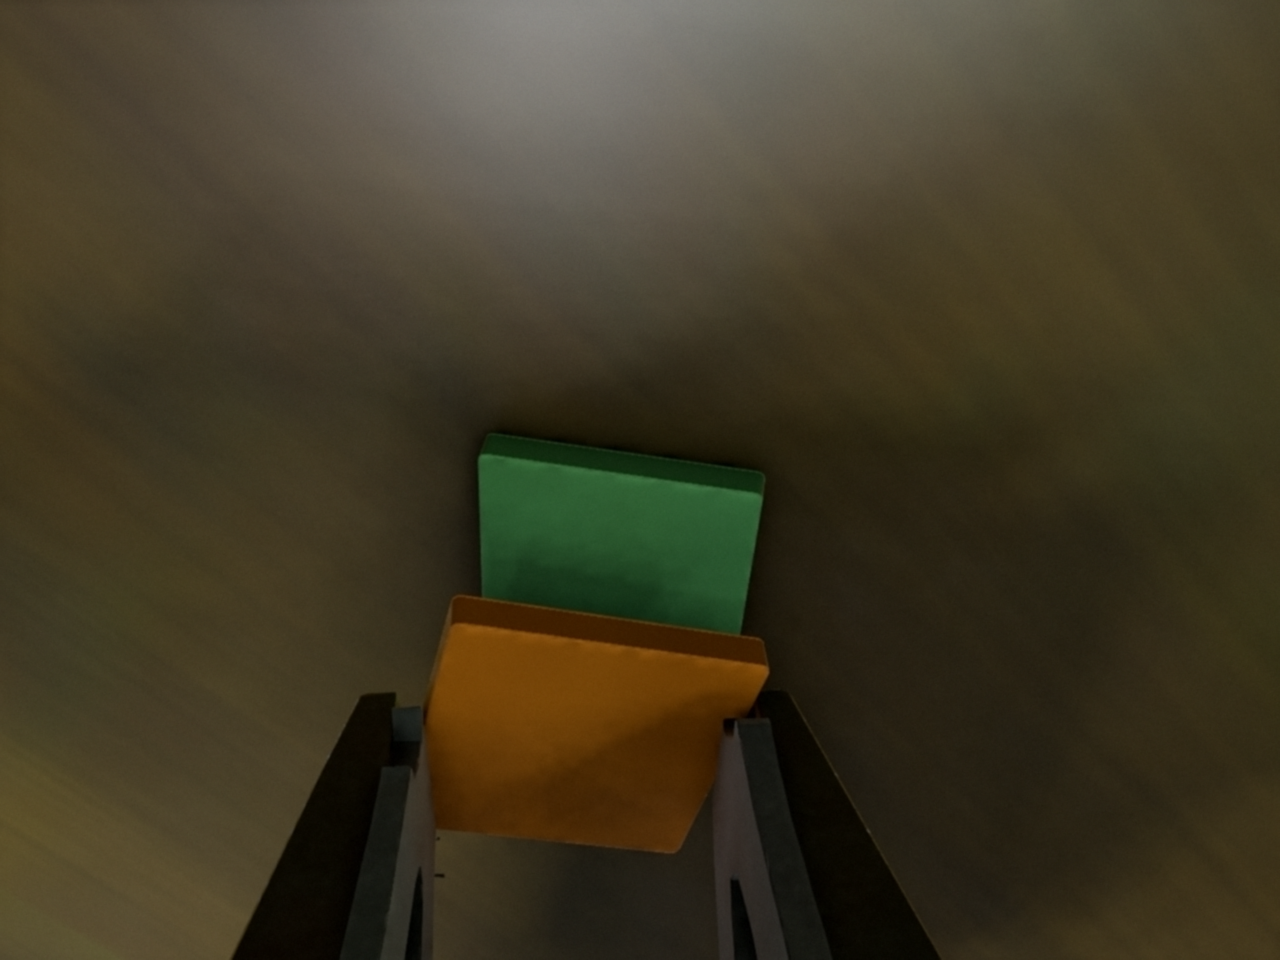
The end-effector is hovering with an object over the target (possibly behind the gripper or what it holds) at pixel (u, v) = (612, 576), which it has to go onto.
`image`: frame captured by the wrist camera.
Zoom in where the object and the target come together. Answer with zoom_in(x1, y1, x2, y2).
zoom_in(280, 180, 970, 870)
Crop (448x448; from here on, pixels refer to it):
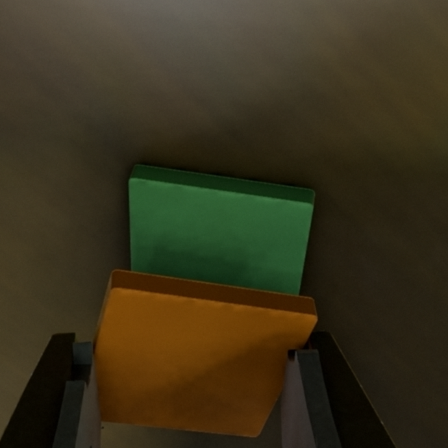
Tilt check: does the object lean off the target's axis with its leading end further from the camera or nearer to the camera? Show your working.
Leading end at (191, 350)
10 mm back along its center line: (194, 416)
If it were straight, that would be at (175, 417)
The difference has a component of 3.0 px nearer to the camera
At about 4.77 px/mm, that's 3.0 / 4.77 = 0.6 mm
Its rear end leans asin(0.6 / 10) = 3° that way, so its leading end points further from the camera
Answer: Further
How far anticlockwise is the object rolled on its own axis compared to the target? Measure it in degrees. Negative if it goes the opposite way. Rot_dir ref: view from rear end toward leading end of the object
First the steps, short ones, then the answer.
Across its leading end, its midline runs from (93, 337) to (283, 361)
Matched to the target, that would run from (92, 351) to (287, 348)
So it's rolled about 13° clockwise
Answer: -13
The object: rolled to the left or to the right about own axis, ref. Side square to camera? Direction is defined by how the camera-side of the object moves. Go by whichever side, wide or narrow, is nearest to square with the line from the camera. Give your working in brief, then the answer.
Across its leading end, its midline runs from (93, 337) to (283, 361)
Square to the camera, that would run from (92, 355) to (288, 344)
So it's rolled about 16° to the right
Answer: Right
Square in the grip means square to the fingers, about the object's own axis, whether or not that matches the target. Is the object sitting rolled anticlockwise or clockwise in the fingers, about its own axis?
Clockwise
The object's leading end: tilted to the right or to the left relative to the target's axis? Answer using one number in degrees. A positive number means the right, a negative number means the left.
-12
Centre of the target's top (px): (215, 257)
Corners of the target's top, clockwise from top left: (127, 177), (314, 205), (293, 327), (131, 301)
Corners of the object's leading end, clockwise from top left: (112, 267), (315, 297), (255, 417), (77, 398)
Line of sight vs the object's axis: 50°
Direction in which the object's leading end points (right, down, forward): [-0.08, -0.64, 0.76]
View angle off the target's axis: 47°
